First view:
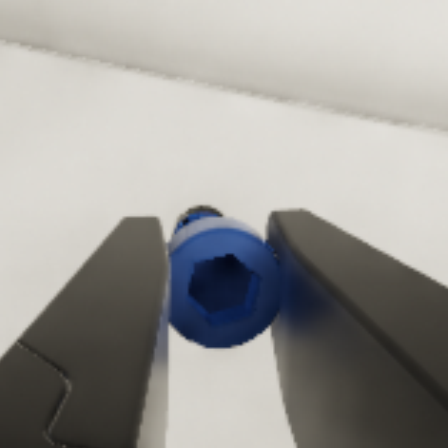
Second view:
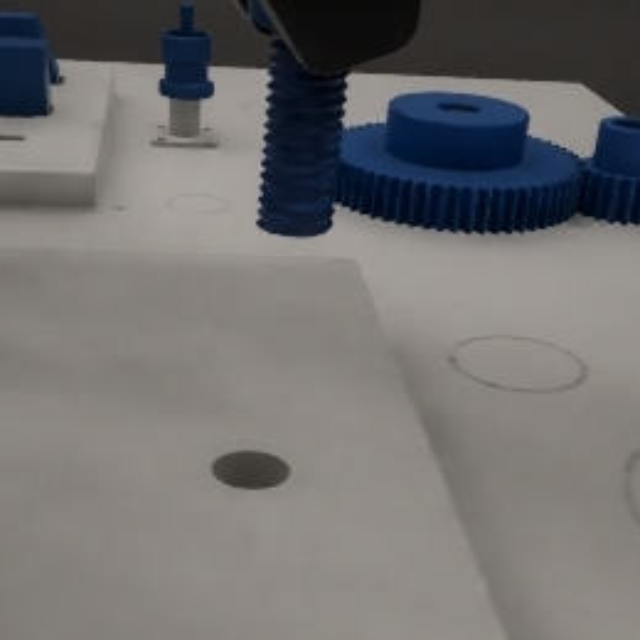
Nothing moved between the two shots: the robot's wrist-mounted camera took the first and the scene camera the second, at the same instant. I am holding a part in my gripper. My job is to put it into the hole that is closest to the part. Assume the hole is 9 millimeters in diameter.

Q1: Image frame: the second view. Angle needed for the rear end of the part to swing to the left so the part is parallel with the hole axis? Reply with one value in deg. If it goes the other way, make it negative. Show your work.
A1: Leading end at (294, 226)
10 mm back along its center line: (303, 131)
If it were straight, that would be at (300, 130)
The difference has a component of 2.6 px to the right
At about 9.76 px/mm, that's 2.6 / 9.76 = 0.3 mm
Its rear end leans asin(0.3 / 10) = 2° that way, so its leading end points to the left
Final answer: +2
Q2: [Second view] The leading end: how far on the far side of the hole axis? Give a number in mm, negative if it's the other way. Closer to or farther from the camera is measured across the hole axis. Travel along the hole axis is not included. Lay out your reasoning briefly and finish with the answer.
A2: Leading end at (294, 226), hole at (250, 468)
Gap along the axis ≈ 28.2 mm
Pushed straight in, it lands at (280, 458)
Its miss has a component of 11.8 px further from the camera
Scale that way ≈ 4.1 px/mm
Offset = 11.8 / 4.1 = 2.9 mm
Final answer: +2.9
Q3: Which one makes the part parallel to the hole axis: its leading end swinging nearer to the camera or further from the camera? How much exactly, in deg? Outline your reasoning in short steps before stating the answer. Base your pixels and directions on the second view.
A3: If it were straight, the part would be seen about 72° from end-on
It's seen about 72° from end-on
Its rear end leans 72 - 72 = 0°
Final answer: 0 deg
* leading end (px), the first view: (201, 242)
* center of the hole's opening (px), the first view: (201, 234)
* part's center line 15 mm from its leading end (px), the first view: (211, 264)
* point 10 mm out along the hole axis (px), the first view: (205, 246)
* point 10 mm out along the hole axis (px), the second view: (254, 390)
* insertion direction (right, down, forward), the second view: [-0.06, 0.86, 0.50]
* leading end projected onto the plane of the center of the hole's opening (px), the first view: (191, 209)
